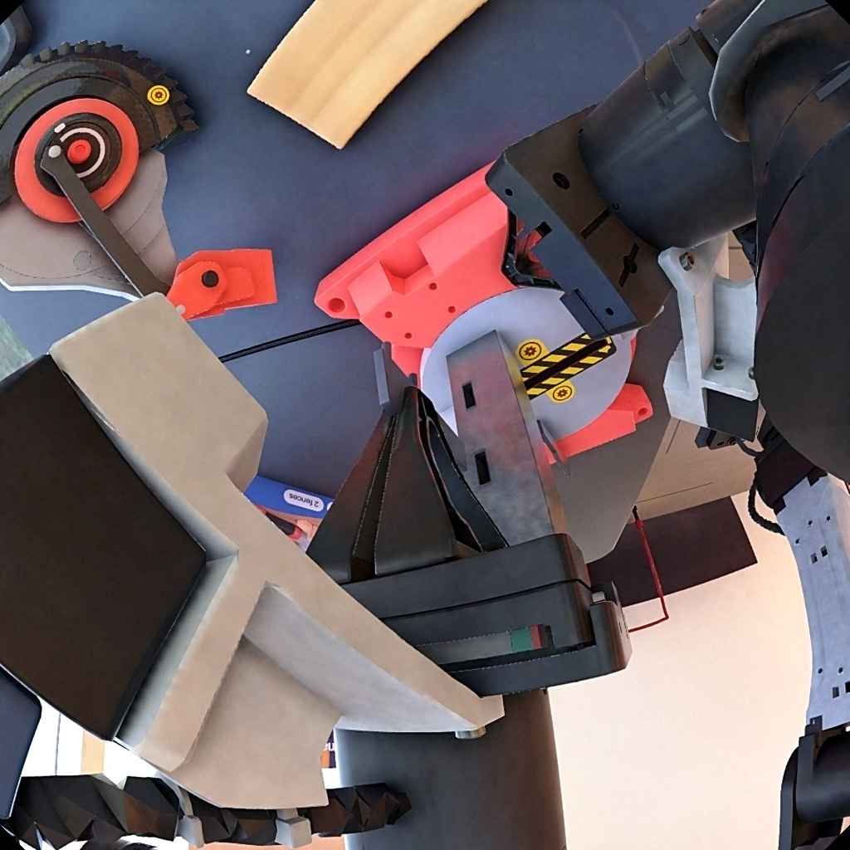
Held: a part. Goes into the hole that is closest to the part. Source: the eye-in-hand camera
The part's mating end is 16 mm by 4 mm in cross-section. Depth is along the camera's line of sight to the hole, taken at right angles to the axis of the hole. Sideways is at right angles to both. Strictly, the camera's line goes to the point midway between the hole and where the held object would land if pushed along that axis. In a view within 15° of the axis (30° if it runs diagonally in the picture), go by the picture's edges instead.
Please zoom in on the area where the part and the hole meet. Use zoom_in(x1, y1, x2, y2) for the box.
zoom_in(410, 420, 510, 520)
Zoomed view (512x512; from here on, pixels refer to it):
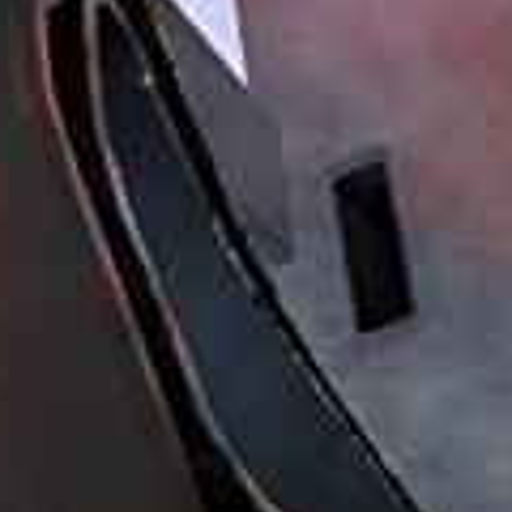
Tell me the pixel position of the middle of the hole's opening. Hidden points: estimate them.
x=371, y=245
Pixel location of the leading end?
x=269, y=199
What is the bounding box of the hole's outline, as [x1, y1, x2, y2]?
[332, 157, 413, 337]
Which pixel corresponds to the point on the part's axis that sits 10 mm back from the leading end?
x=218, y=143
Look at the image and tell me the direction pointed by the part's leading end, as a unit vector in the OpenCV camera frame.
[0.49, 0.53, 0.69]
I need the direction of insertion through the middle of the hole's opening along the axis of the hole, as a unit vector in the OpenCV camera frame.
[0.56, 0.52, 0.64]
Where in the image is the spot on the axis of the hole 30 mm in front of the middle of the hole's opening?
x=198, y=76
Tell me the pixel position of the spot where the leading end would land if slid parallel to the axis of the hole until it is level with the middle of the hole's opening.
x=332, y=258
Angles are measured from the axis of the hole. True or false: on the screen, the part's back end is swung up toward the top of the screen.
True
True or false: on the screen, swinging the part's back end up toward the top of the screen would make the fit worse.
True
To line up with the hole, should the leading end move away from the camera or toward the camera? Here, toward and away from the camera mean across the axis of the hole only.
Toward
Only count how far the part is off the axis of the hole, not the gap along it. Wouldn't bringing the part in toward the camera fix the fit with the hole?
Yes
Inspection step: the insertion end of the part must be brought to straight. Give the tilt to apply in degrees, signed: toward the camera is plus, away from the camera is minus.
4°
